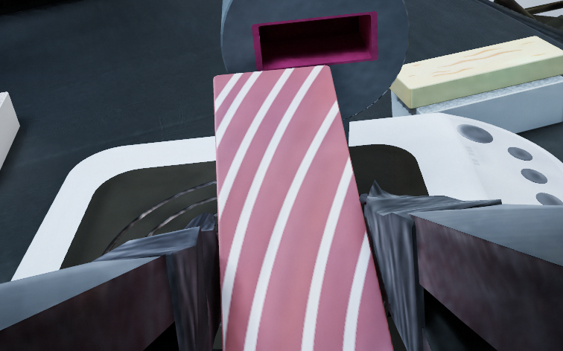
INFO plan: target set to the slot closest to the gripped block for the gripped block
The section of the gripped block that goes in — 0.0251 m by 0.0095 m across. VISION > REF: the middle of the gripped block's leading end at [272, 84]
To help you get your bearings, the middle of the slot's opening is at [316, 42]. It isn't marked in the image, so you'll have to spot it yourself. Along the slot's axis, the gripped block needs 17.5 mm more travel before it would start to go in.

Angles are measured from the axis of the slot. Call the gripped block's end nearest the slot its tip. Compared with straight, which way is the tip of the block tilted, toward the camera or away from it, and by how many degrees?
Toward the camera, 17°
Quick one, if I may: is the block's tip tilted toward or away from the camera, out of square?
Toward
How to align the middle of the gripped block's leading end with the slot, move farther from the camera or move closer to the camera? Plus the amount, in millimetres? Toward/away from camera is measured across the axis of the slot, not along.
Closer, 1 mm
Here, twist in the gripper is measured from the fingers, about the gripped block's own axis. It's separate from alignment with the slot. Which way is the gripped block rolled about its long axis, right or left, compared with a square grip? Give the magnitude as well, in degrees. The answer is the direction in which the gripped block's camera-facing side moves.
Right, 3°
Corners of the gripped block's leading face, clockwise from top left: [212, 74], [329, 62], [329, 94], [218, 106]
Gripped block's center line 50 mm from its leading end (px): [298, 284]
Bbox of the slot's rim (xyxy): [258, 14, 371, 69]
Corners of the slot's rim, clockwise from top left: [258, 26], [370, 14], [371, 58], [263, 69]
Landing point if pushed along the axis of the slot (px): [268, 55]
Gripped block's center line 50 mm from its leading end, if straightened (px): [290, 221]
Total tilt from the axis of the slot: 17°
